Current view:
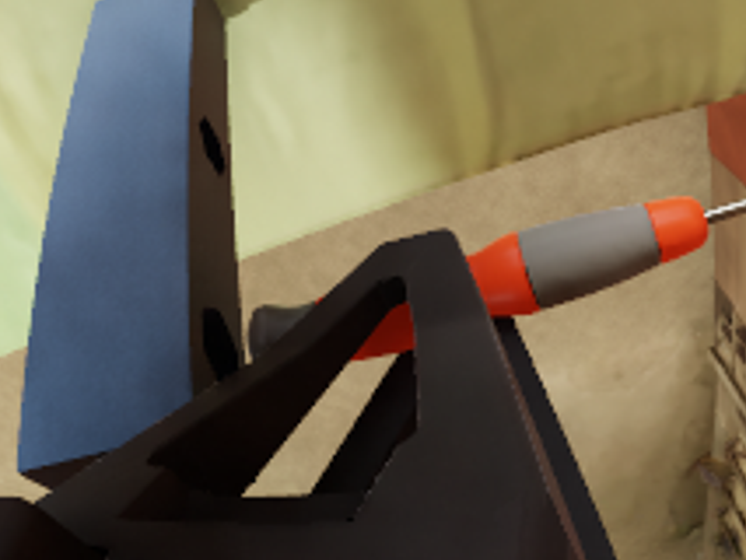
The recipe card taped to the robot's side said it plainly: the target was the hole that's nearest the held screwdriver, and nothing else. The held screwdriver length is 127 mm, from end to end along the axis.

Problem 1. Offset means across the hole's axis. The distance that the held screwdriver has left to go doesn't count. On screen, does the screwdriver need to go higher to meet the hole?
Yes
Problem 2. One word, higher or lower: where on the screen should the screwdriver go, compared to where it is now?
higher
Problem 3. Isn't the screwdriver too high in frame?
No
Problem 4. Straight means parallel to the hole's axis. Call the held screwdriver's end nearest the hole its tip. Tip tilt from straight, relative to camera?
11.7° away from the camera.
